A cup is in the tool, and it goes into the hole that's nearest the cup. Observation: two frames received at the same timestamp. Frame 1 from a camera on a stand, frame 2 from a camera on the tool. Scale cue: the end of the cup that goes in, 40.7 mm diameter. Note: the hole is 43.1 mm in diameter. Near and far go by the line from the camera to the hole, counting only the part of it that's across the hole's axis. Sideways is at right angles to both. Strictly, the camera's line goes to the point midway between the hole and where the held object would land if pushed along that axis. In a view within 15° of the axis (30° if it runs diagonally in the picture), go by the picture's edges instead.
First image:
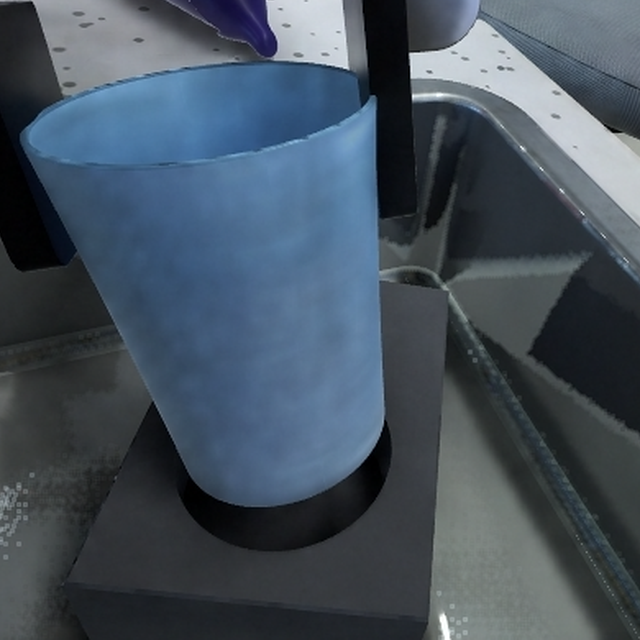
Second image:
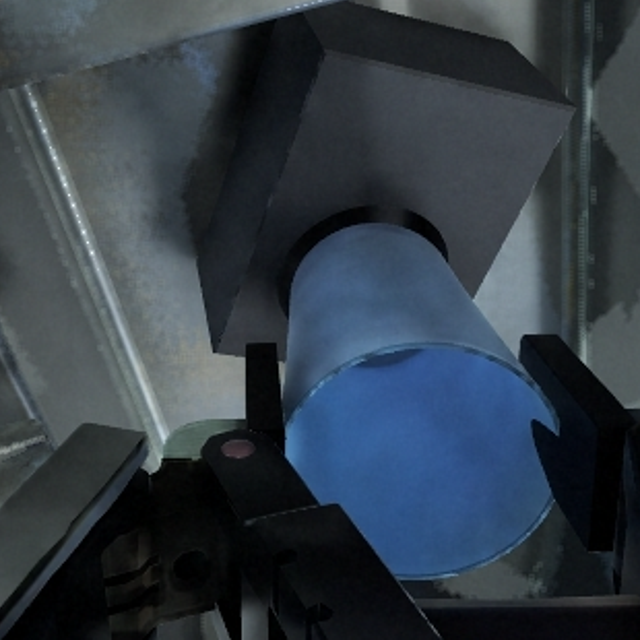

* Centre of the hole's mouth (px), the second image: [363, 278]
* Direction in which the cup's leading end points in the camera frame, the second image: [0.03, -0.37, 0.93]
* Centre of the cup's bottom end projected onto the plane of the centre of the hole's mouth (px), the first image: [287, 446]
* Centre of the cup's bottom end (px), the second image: [371, 296]
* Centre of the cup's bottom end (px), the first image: [288, 427]
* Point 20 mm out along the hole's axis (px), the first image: [288, 387]
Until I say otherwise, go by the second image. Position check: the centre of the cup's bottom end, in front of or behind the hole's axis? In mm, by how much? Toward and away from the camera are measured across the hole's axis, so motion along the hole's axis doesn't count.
0 mm
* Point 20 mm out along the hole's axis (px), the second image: [386, 331]
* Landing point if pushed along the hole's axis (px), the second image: [363, 278]
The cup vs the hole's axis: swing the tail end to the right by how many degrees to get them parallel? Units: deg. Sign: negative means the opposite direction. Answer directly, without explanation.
+4
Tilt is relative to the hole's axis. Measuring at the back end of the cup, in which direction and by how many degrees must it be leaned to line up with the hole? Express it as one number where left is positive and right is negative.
-4°
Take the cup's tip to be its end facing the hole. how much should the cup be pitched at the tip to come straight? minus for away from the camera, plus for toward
+15°
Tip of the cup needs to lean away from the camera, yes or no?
No
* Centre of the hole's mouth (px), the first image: [287, 446]
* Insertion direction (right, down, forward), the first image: [-0.19, 0.75, 0.63]
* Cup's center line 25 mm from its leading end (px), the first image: [264, 327]
